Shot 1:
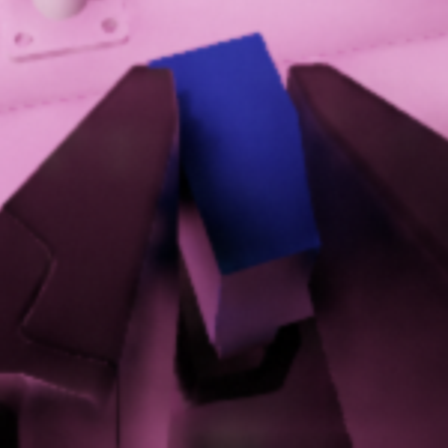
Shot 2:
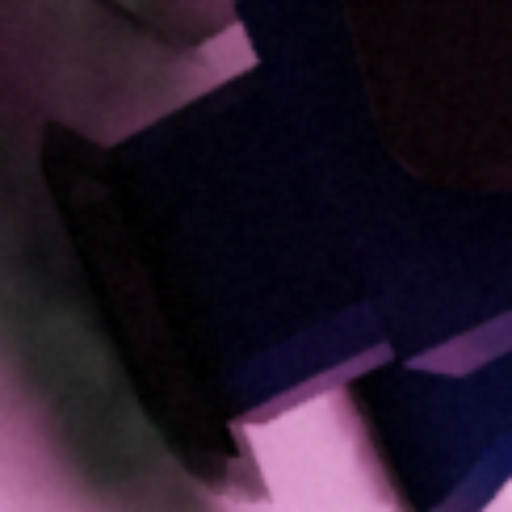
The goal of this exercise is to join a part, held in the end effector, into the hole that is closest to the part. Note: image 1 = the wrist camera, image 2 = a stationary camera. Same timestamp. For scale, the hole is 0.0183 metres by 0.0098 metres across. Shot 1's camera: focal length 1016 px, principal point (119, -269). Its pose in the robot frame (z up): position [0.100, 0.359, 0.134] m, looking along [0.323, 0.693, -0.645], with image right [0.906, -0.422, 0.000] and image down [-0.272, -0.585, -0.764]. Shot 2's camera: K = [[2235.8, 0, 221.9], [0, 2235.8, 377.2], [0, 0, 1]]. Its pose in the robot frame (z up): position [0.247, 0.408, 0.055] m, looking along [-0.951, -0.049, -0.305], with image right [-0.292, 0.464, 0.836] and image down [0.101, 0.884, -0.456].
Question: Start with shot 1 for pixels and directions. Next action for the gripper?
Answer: Turn the part 5° clockwise, as seen from its tail end. Then push it straight in.
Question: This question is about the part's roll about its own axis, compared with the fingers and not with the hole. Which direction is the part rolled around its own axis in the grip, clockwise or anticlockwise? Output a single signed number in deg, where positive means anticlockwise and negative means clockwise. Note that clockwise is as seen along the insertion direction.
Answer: +16
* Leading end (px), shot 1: (227, 267)
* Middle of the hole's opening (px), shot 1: (220, 279)
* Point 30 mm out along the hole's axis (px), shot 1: (241, 142)
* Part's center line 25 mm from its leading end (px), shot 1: (241, 150)
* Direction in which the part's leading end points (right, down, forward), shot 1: [0.02, 0.77, 0.64]
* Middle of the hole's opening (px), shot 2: (146, 305)
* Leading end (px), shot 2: (176, 288)
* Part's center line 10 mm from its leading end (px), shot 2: (332, 203)
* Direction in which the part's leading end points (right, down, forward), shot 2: [-0.85, 0.44, 0.30]
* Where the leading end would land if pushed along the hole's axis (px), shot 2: (142, 307)
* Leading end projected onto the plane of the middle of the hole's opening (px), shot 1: (226, 276)
